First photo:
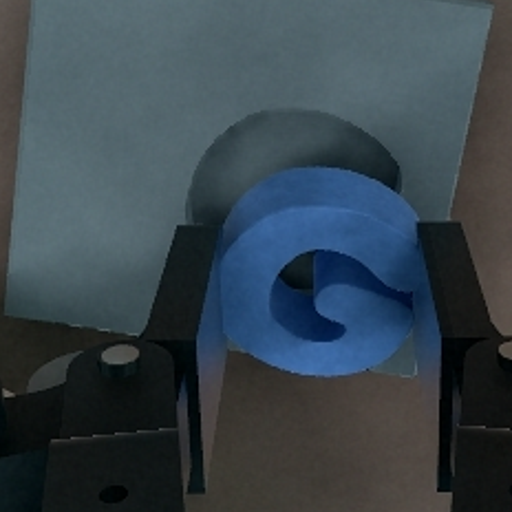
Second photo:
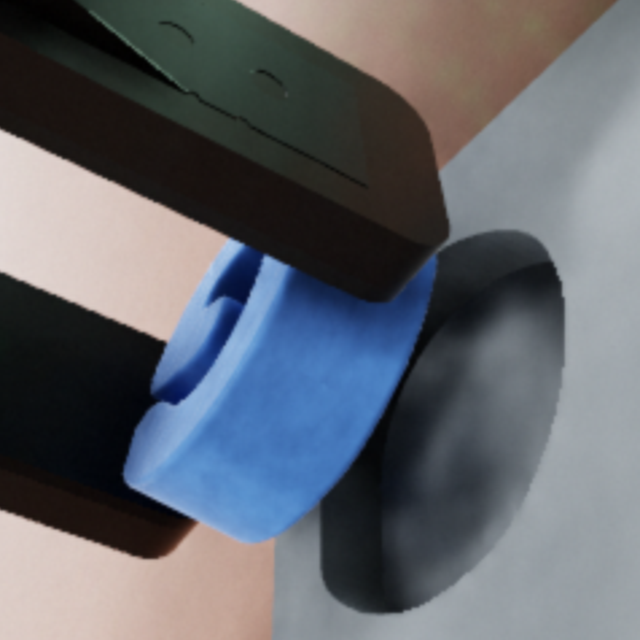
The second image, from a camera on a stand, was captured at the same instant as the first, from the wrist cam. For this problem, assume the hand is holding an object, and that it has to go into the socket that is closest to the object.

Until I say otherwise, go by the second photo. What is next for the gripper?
Tilt the object's rear end 7° toward the bottom of the picture and 9° toward the viewer, pivoting on its leading end. Move the object 6.0 mm toward the viewer. Then guide it straight in.
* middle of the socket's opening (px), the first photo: (294, 206)
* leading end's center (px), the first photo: (318, 247)
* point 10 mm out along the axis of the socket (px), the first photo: (292, 228)
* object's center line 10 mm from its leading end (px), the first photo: (319, 285)
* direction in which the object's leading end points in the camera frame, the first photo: [0.02, -0.47, 0.88]
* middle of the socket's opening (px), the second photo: (427, 420)
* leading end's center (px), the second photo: (331, 385)
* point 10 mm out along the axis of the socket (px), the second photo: (332, 382)
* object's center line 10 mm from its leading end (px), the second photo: (235, 332)
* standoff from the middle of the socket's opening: 6.9 mm
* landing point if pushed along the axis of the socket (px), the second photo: (393, 410)
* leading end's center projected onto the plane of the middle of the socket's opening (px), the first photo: (319, 232)

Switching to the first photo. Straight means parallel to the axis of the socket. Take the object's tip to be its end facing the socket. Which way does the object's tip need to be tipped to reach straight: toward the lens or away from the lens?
Away from the lens, by 12°.
